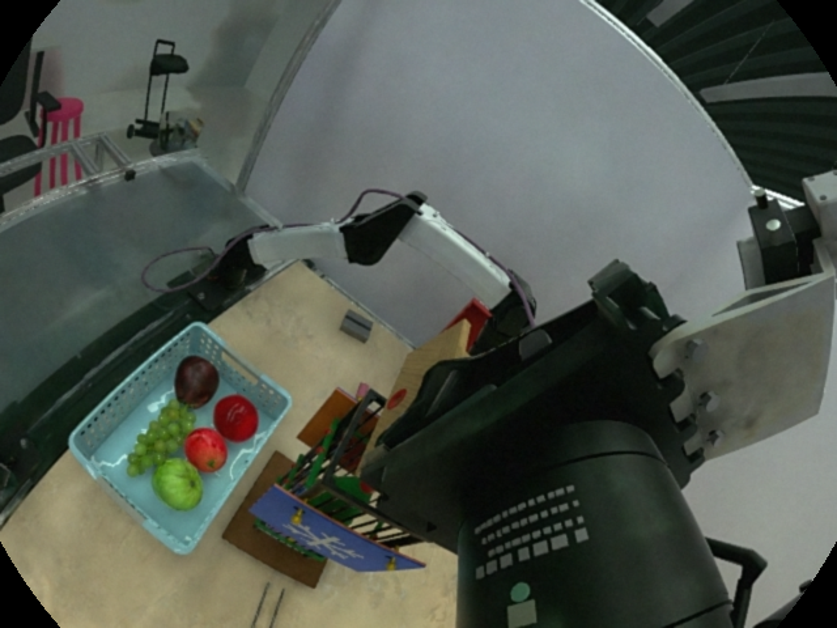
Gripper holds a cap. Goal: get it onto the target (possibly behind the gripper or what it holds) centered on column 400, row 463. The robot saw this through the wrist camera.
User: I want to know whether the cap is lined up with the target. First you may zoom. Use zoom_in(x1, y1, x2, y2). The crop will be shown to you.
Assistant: zoom_in(250, 268, 610, 628)
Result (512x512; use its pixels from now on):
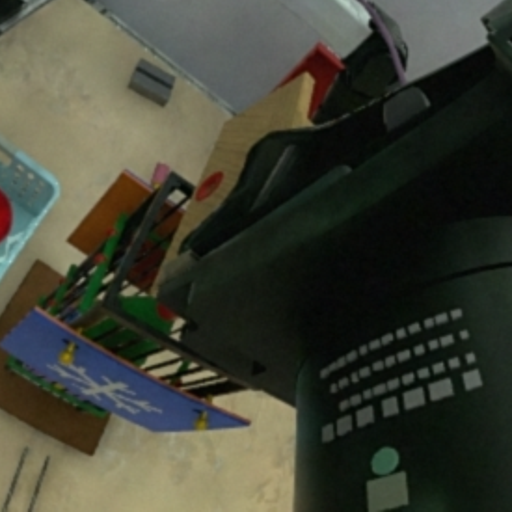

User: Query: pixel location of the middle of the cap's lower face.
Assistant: [270, 260]

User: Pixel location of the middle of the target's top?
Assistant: [215, 277]

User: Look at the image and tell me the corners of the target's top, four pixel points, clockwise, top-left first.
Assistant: [171, 168], [297, 251], [265, 390], [100, 306]

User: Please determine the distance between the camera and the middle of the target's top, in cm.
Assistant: 26.0 cm

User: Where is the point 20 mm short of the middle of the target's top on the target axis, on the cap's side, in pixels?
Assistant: [235, 265]

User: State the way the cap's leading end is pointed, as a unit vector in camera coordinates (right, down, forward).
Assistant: [-0.71, 0.50, 0.50]

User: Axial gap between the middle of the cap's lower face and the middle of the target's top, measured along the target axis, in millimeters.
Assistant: 37.7 mm

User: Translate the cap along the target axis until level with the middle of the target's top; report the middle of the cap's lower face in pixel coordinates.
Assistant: [228, 284]

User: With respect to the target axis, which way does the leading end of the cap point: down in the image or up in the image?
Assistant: Up

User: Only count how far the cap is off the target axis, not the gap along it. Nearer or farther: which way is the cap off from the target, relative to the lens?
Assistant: Farther

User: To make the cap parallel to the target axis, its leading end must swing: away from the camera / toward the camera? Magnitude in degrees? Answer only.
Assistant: 7° away

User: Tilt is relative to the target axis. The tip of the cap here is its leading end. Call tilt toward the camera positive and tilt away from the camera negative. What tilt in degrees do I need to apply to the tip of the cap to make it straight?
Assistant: -7°
